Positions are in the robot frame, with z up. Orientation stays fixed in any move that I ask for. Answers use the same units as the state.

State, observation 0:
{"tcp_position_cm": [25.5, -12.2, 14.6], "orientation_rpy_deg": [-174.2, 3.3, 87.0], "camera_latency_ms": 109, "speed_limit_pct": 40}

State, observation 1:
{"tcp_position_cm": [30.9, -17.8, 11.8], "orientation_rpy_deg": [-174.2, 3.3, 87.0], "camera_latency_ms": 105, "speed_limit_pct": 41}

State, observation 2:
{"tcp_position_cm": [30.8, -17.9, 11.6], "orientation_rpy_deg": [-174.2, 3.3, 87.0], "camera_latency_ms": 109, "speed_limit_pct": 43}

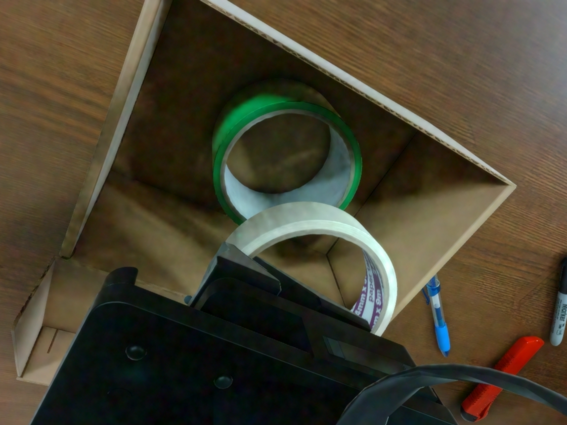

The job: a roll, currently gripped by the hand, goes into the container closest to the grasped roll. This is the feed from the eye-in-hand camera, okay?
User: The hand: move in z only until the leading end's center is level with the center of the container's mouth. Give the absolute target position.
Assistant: [30.8, -17.9, 10.8]

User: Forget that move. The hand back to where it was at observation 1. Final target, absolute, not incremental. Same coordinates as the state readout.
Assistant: [30.9, -17.8, 11.8]
